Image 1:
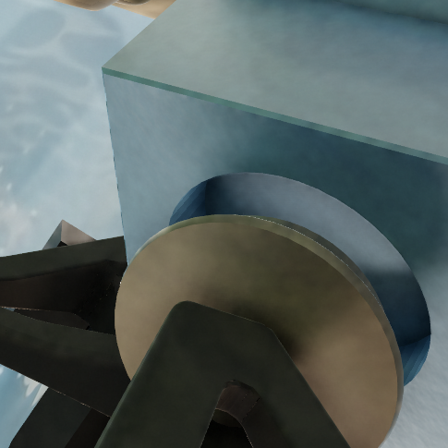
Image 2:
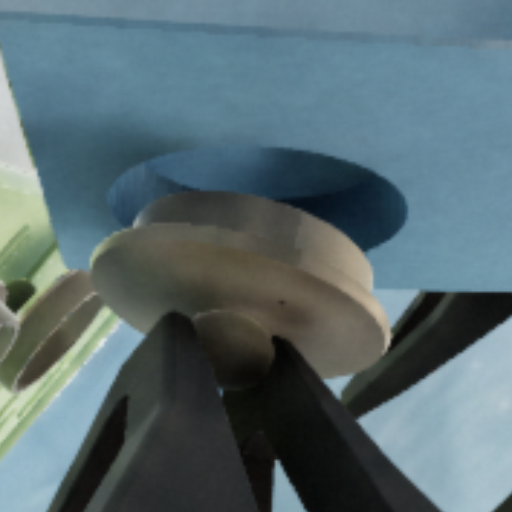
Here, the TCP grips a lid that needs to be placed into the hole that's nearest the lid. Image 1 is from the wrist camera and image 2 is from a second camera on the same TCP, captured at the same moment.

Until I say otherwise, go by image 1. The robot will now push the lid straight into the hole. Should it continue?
Not yet. Tilt the lid's back end 13 degrees farther from the camera, pivoting on its leading end. Then push it straight in.
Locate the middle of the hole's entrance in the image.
[291, 292]
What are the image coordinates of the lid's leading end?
[274, 320]
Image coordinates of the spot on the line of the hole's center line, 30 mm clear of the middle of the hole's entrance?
[197, 429]
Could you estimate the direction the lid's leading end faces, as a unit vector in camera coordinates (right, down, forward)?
[0.42, -0.39, 0.82]
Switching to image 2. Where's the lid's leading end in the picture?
[253, 254]
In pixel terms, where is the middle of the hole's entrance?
[257, 213]
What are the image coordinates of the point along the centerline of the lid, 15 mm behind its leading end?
[226, 344]
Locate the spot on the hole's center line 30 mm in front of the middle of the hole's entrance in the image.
[245, 406]
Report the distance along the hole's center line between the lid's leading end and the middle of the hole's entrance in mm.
6.9 mm
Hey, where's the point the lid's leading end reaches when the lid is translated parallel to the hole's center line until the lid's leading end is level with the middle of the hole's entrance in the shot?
[256, 212]
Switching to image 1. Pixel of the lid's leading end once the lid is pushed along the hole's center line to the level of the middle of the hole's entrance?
[294, 292]
